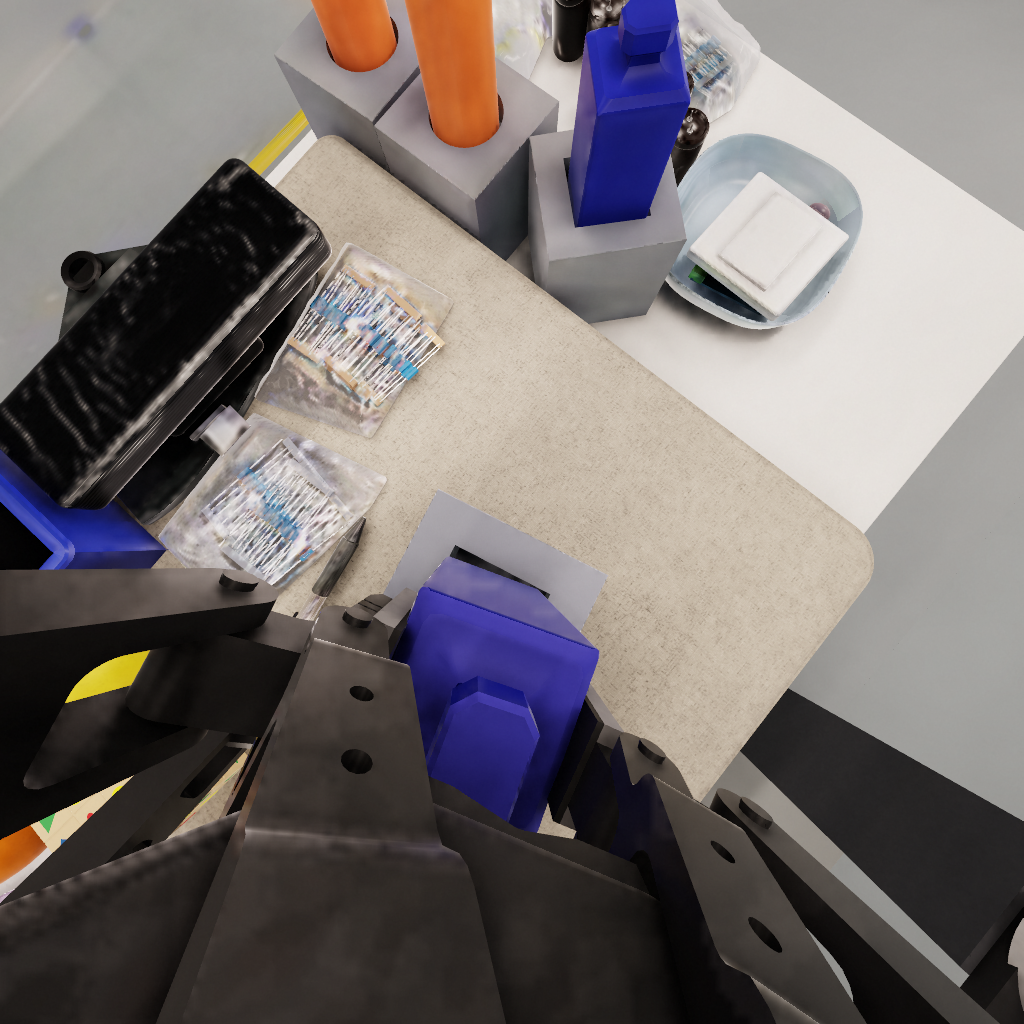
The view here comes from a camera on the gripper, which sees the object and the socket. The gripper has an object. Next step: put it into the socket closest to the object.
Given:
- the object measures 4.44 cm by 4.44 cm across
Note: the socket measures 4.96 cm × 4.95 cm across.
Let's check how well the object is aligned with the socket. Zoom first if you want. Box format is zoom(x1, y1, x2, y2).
zoom(270, 400, 620, 750)
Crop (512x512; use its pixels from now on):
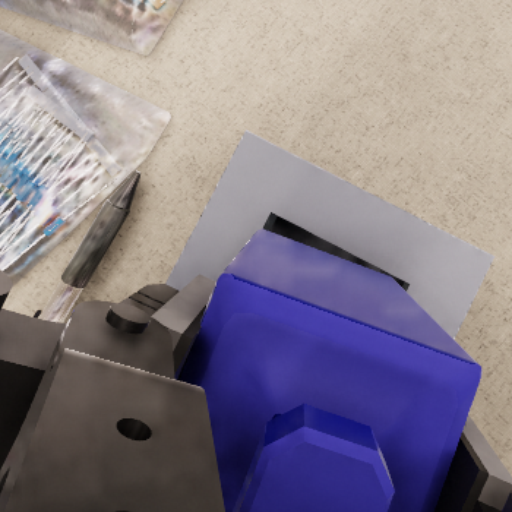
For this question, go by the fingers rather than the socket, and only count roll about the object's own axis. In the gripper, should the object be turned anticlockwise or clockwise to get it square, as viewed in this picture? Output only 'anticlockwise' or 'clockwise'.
clockwise
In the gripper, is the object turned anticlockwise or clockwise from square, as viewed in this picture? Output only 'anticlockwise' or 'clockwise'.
anticlockwise
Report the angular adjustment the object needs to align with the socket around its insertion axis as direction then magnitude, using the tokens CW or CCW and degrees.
CW 6
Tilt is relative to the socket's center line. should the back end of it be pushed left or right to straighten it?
left
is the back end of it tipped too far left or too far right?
right
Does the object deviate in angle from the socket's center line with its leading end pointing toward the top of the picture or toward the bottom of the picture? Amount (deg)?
2° up
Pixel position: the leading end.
(300, 322)
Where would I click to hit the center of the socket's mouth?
(303, 318)
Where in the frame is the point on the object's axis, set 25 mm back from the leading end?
(301, 349)
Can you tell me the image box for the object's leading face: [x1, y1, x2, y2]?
[202, 226, 395, 417]
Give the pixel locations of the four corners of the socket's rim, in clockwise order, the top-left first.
(270, 211), (410, 283), (338, 429), (197, 353)
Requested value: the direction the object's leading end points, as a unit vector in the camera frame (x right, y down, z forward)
[-0.11, 0.04, 0.99]
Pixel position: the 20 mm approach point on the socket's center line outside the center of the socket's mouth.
(294, 334)
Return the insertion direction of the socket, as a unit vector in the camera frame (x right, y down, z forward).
[0.03, 0.07, 1.00]
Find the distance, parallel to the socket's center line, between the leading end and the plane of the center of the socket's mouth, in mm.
Unclear from nearly end-on: probably 0 to 18 mm. A look from the side would settle it.
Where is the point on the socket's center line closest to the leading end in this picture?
(301, 323)
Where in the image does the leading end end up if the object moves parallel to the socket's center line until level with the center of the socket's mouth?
(303, 317)
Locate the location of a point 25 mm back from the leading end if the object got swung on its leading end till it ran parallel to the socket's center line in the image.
(287, 345)
